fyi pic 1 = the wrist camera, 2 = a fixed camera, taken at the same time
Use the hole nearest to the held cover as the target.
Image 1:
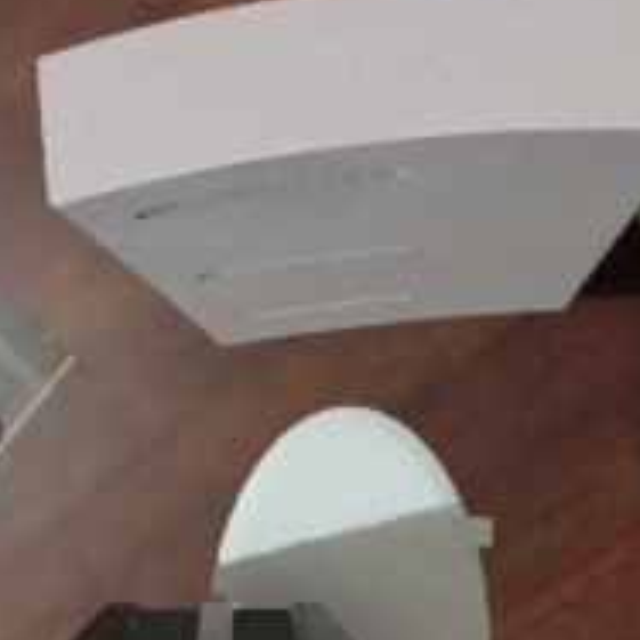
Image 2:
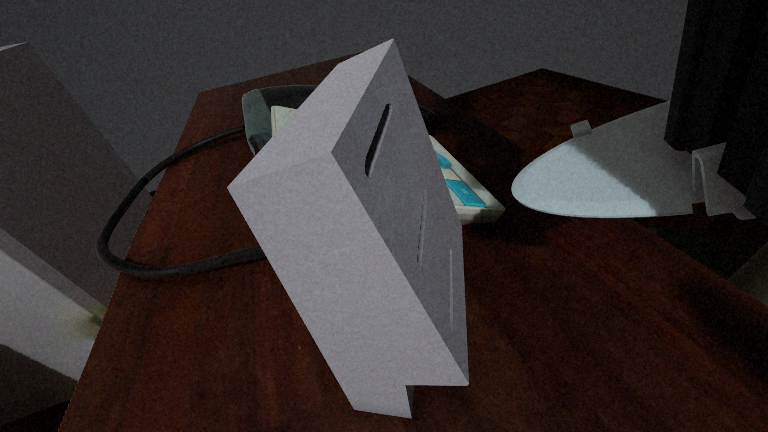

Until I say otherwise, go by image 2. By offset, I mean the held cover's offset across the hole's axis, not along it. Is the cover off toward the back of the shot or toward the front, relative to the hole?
Toward the back

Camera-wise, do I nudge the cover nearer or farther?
nearer

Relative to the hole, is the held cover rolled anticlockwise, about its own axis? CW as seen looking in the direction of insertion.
No

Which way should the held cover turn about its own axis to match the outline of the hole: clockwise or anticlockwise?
Anticlockwise

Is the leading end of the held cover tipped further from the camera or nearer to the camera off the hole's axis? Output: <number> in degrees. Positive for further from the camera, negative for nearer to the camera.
10

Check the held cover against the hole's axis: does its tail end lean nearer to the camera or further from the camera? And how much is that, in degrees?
Nearer, 10°

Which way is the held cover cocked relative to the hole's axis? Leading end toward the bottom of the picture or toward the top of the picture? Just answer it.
Down

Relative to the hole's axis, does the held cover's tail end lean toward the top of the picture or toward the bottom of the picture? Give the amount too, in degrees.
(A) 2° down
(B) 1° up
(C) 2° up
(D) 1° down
C
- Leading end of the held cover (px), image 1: (351, 407)
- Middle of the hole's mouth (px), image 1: (300, 260)
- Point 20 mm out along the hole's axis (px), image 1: (319, 392)
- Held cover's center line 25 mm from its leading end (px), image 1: (349, 587)
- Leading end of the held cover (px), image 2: (511, 189)
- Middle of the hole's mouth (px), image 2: (422, 223)
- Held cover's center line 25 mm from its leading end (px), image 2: (643, 155)
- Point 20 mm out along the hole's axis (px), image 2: (502, 207)
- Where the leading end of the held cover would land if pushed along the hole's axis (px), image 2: (422, 209)
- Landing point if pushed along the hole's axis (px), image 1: (329, 252)

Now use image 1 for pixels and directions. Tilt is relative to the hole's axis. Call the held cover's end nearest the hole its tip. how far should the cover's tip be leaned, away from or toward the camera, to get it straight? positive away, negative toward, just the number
-8°
